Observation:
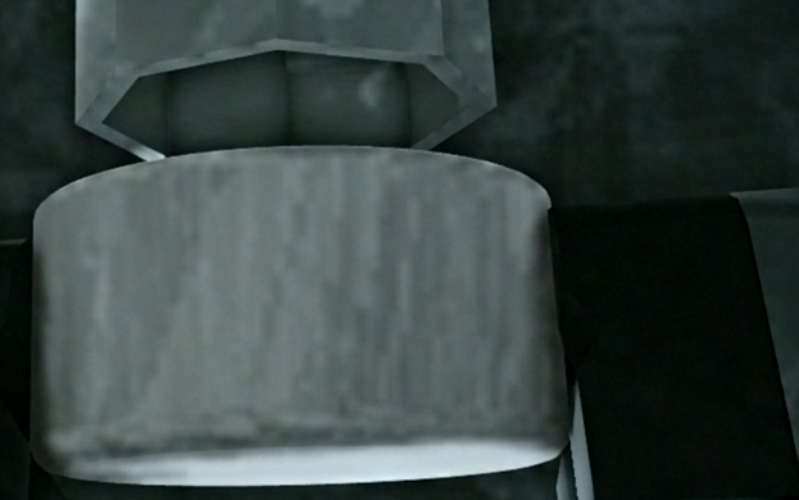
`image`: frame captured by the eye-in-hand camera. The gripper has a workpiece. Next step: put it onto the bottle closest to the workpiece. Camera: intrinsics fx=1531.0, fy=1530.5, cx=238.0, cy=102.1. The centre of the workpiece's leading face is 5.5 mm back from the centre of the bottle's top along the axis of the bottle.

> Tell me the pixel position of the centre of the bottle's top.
(284, 114)
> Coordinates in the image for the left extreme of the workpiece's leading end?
(37, 222)
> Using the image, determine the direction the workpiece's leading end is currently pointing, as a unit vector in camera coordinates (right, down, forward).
[-0.02, -0.95, 0.30]
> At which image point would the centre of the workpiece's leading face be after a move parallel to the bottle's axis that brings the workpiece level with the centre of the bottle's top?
(287, 124)
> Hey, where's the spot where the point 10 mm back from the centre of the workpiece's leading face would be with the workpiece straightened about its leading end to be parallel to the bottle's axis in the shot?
(297, 388)
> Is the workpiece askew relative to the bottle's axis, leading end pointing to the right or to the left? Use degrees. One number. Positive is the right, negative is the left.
0
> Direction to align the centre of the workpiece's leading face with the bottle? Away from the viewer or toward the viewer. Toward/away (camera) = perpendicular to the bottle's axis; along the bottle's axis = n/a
Toward
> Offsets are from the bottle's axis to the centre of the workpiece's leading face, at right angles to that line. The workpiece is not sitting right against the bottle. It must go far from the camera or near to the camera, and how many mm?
Near to the camera, by 2 mm.
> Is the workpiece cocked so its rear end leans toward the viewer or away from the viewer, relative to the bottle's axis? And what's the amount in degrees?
Away, 1 degree
